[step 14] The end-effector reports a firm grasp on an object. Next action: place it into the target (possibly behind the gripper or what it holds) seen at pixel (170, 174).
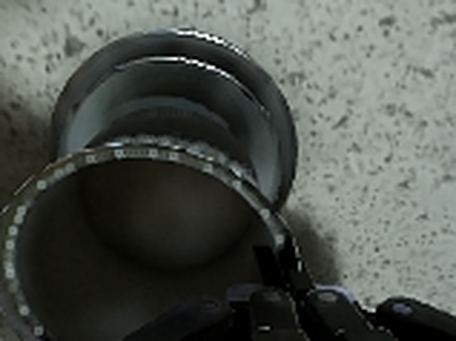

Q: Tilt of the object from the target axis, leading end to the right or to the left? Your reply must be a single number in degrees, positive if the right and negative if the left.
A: 1.2

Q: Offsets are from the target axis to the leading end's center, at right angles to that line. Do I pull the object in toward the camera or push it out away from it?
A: Pull it in toward the camera, 9.0 mm.

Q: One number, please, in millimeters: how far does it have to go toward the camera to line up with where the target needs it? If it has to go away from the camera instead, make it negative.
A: +9.0 mm

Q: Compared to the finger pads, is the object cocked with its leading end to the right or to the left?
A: Right
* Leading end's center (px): x=167, y=195
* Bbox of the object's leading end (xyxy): [79, 107, 256, 269]
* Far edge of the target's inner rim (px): x=155, y=261
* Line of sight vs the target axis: 22.4°

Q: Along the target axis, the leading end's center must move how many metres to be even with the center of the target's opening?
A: Hard to tell at this size: probably 0.0010 to 0.0250 m. A closer look would help.
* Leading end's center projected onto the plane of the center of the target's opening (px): x=168, y=190
